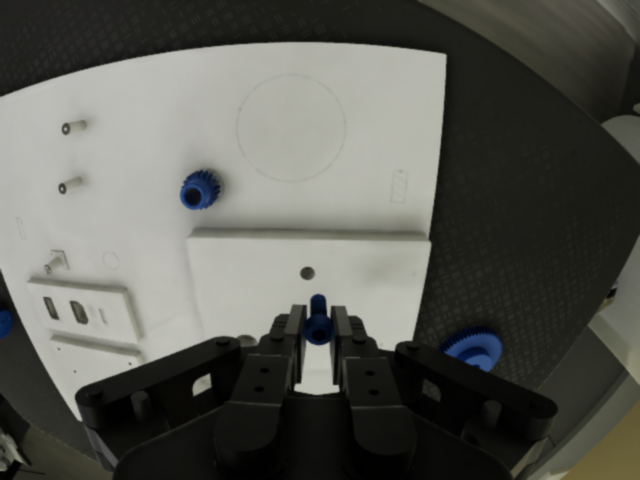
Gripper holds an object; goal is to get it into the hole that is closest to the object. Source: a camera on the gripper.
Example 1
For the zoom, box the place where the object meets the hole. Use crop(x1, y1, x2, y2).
crop(260, 250, 360, 350)
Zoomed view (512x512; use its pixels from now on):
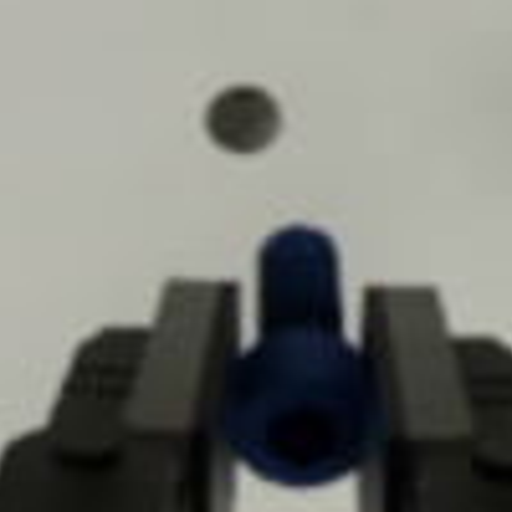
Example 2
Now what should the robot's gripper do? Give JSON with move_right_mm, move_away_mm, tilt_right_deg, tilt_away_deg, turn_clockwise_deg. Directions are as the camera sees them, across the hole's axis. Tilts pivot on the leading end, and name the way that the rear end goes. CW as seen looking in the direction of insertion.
{"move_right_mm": -6.3, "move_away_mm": 2.5, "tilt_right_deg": -1, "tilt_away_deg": 0, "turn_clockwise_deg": 0}
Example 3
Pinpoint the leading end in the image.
(297, 255)
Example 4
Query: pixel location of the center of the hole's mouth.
(243, 121)
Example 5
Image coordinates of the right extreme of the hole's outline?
(281, 122)
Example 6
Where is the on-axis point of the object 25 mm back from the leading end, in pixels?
(301, 411)
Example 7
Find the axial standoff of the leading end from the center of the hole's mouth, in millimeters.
32.0 mm
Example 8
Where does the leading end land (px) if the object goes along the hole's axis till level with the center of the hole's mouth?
(297, 104)
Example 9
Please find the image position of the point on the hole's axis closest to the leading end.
(235, 274)
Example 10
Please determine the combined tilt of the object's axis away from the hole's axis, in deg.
1 deg
